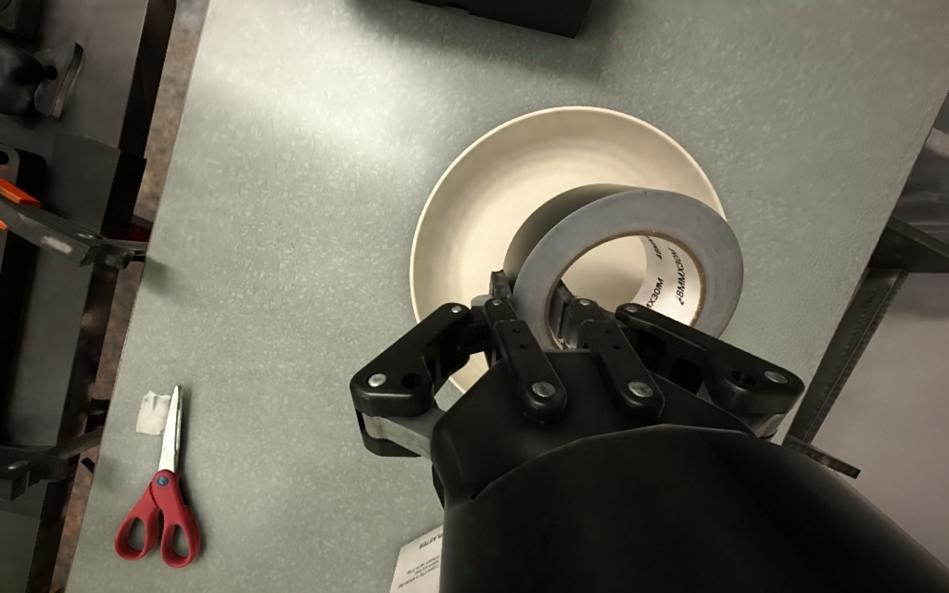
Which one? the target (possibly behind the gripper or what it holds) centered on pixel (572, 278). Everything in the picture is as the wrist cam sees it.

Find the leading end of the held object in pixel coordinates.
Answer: [588, 275]
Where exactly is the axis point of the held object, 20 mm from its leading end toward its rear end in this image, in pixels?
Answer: [599, 286]
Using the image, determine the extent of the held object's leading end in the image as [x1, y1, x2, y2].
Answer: [501, 184, 677, 347]
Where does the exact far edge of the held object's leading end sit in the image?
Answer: [672, 283]
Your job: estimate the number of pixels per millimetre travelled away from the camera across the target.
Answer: 1.3
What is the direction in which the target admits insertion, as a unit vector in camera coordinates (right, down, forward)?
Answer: [-0.03, -0.10, 0.99]
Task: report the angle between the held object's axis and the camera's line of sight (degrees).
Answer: 29°
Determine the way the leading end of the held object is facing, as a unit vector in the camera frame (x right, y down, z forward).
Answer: [0.00, -0.41, 0.91]
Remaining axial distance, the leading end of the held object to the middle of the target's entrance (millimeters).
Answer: 28.1 mm
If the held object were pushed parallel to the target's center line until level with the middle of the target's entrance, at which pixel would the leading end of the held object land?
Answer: [572, 274]
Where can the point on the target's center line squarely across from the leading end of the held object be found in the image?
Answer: [587, 279]
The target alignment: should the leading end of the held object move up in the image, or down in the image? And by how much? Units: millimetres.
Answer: Down, 2.9 mm
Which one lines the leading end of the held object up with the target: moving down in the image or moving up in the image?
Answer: Down
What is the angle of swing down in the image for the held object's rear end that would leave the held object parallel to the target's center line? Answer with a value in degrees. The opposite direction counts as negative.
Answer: -18
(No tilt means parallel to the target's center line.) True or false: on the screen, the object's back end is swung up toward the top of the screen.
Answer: False
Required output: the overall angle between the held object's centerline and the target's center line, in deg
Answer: 18°
